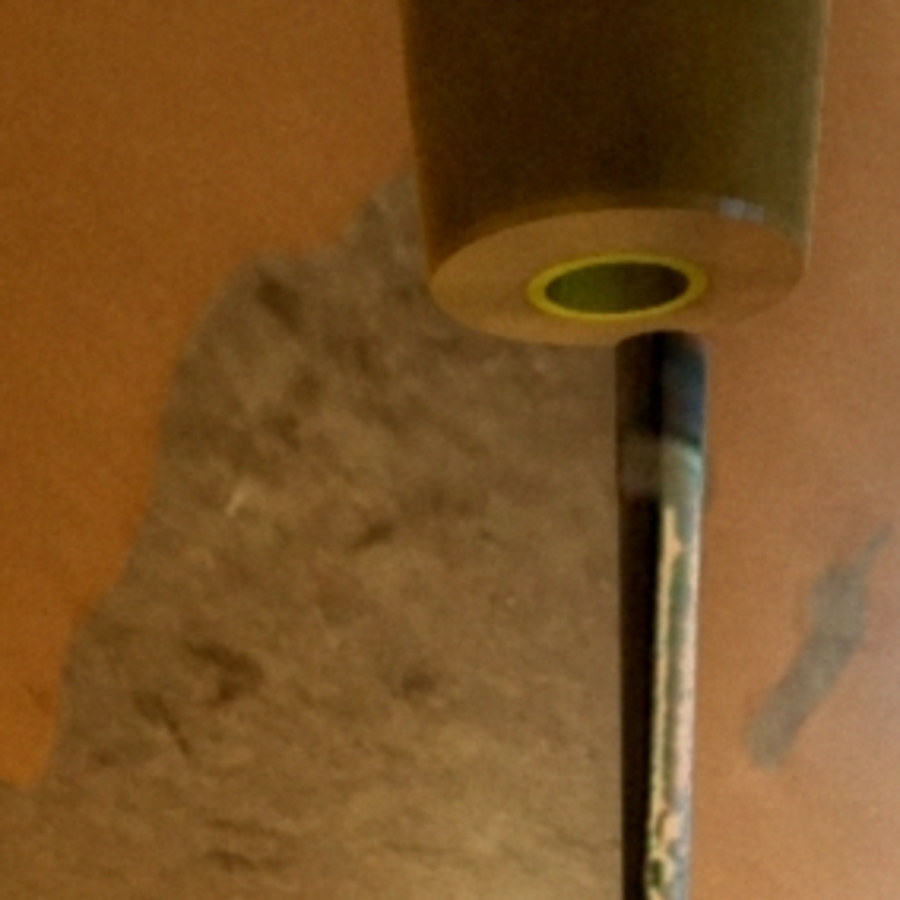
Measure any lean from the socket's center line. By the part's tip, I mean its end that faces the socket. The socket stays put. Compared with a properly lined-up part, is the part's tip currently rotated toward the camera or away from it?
The tip is rotated 2° away from the camera.

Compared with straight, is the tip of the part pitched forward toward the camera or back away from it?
The tip is pitched back away from the camera.

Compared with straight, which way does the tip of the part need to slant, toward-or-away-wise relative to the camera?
Toward the camera

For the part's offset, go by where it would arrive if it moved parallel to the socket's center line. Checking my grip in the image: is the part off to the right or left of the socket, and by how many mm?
Right, 3 mm

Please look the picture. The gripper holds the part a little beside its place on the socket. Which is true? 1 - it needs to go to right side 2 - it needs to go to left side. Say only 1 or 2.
2

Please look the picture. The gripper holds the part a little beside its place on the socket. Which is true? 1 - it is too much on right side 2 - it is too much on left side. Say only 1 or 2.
1

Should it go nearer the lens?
No
